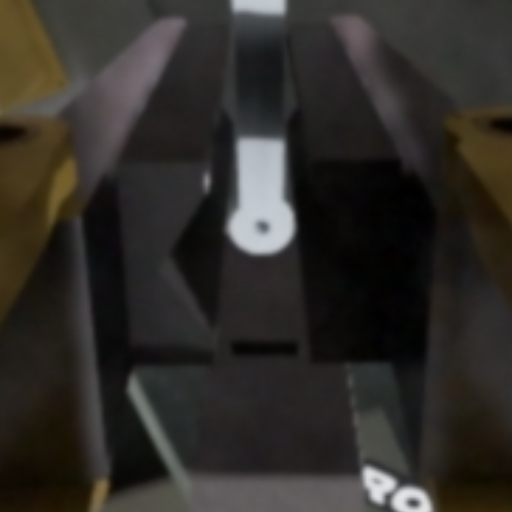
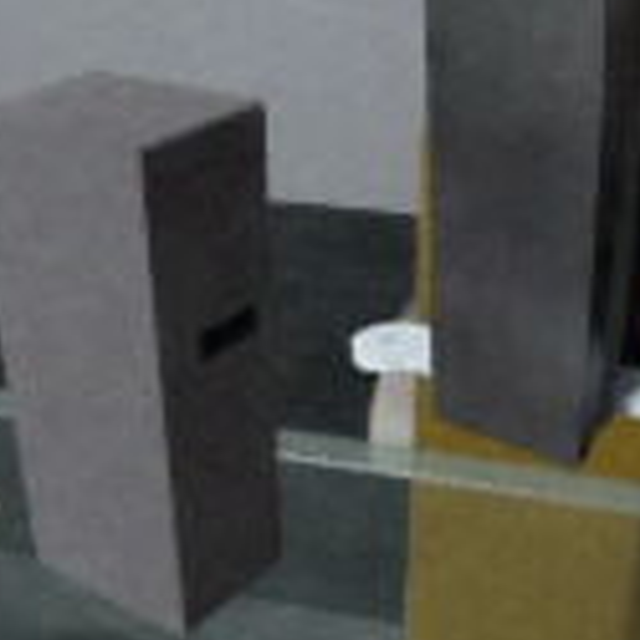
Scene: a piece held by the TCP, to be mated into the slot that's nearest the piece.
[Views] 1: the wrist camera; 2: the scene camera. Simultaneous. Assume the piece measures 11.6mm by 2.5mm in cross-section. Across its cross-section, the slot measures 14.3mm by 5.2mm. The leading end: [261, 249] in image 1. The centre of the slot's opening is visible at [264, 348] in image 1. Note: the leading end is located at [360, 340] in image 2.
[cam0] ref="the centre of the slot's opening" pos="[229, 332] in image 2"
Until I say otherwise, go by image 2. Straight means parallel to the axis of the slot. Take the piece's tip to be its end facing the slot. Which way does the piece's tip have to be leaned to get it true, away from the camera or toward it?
Toward

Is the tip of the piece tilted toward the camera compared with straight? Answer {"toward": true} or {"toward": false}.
{"toward": false}

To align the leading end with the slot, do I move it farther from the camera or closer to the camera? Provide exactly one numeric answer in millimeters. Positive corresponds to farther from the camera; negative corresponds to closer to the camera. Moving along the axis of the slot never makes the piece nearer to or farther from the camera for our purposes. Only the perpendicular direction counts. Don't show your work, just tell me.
3.4

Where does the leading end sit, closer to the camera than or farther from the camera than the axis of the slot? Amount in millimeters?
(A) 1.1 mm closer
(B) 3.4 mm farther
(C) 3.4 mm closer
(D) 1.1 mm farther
C

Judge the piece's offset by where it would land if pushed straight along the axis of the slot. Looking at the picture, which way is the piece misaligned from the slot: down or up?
Up

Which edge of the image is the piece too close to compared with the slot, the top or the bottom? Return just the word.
top
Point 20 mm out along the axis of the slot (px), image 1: [263, 263]
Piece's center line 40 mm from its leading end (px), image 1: [259, 48]
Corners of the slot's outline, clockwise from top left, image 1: [230, 341], [298, 341], [298, 355], [229, 355]
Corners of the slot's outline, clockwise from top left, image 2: [199, 335], [256, 302], [257, 330], [201, 363]
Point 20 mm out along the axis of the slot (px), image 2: [327, 366]
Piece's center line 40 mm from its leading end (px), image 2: [601, 385]
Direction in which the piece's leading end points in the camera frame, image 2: [-0.77, -0.22, 0.59]
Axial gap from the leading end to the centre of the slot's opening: 26.2 mm
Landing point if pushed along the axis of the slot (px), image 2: [227, 298]
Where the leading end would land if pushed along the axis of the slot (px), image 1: [263, 366]

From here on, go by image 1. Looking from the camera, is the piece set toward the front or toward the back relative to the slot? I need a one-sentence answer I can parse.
It is set toward the front.

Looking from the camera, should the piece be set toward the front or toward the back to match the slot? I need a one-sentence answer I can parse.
It should be set toward the back.
